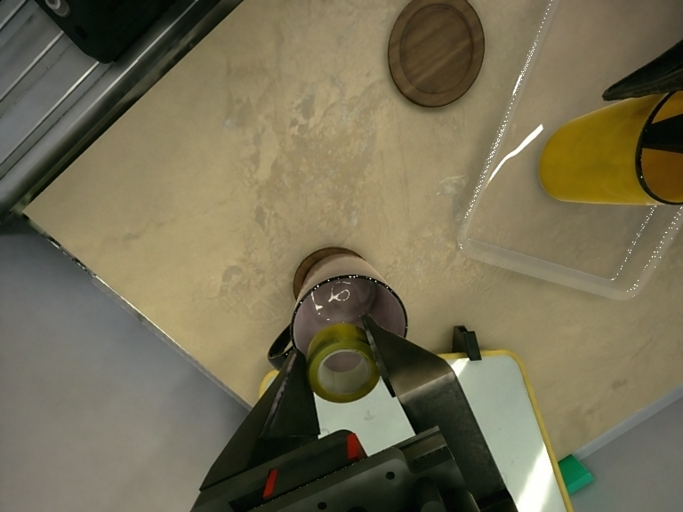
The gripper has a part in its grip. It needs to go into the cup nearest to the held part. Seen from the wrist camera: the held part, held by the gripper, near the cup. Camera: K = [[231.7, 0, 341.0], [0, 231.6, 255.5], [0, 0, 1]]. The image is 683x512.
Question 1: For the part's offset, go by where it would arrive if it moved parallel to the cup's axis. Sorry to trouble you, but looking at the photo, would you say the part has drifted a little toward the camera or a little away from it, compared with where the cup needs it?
away
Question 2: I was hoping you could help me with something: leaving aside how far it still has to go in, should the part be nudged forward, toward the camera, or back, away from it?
forward
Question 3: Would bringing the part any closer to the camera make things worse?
No
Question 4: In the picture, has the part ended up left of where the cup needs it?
Yes
